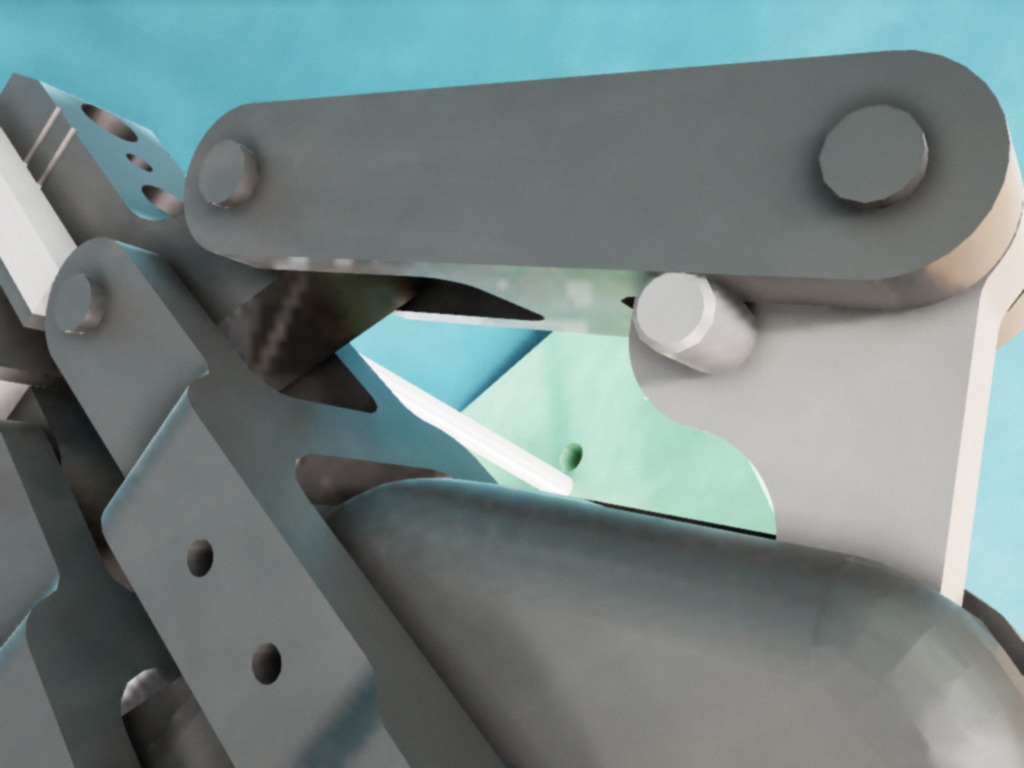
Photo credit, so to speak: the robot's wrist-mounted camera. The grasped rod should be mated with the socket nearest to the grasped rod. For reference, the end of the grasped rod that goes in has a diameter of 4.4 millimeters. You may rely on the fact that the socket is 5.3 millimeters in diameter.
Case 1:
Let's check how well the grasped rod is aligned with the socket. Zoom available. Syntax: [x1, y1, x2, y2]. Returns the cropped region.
[450, 390, 630, 570]
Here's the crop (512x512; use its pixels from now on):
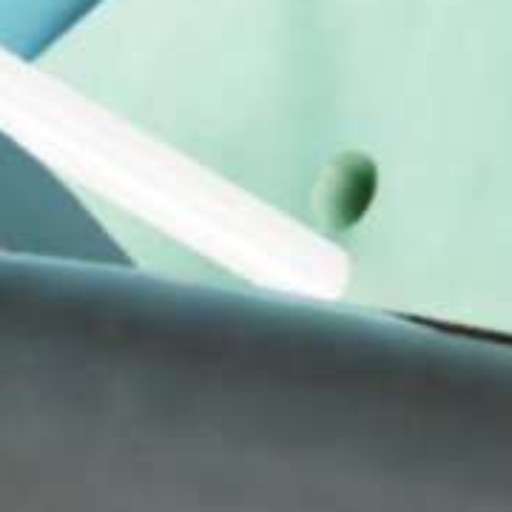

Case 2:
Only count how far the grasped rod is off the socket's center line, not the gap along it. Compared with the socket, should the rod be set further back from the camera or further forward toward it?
Further back

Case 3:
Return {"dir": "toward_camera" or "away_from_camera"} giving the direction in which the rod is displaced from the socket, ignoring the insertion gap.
{"dir": "toward_camera"}
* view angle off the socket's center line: 49 degrees
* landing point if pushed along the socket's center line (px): (332, 285)
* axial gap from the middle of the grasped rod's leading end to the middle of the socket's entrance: 0.3 mm
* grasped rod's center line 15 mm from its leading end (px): (139, 172)
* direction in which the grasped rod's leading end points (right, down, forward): [0.74, 0.47, 0.48]

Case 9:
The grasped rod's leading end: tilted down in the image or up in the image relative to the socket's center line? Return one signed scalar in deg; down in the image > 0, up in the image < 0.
3

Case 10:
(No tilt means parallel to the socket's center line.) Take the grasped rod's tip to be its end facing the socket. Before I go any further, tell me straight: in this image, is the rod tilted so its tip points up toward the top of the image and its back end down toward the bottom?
No
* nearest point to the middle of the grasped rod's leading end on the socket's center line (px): (340, 189)
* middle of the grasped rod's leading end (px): (328, 284)
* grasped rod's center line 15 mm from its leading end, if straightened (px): (150, 193)
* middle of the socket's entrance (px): (343, 191)

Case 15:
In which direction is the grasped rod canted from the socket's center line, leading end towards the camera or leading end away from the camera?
towards

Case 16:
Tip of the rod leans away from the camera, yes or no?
No
